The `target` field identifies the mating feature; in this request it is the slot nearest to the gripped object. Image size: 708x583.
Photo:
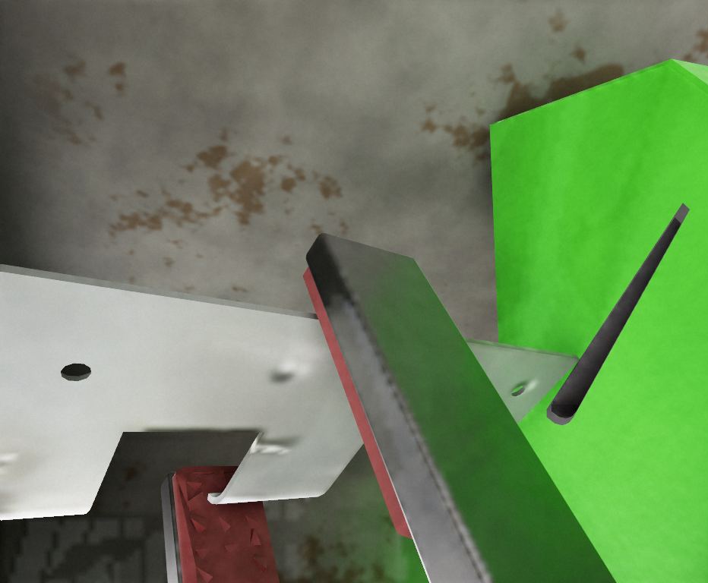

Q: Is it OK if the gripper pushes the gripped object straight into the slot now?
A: No. Tilt the gripped object's rear end 25° away from the camera, pivoting on its leading end. Shift the gripped object 20 mm up in the image and 24 mm towards the camera. Then push it straight in.
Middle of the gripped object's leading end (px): [504, 432]
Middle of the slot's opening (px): [609, 340]
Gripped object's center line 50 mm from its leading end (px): [316, 430]
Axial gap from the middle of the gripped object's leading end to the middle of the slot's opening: 11 mm
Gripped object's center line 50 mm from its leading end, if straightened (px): [285, 428]
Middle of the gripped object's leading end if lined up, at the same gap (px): [557, 337]
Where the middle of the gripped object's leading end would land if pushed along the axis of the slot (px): [549, 433]
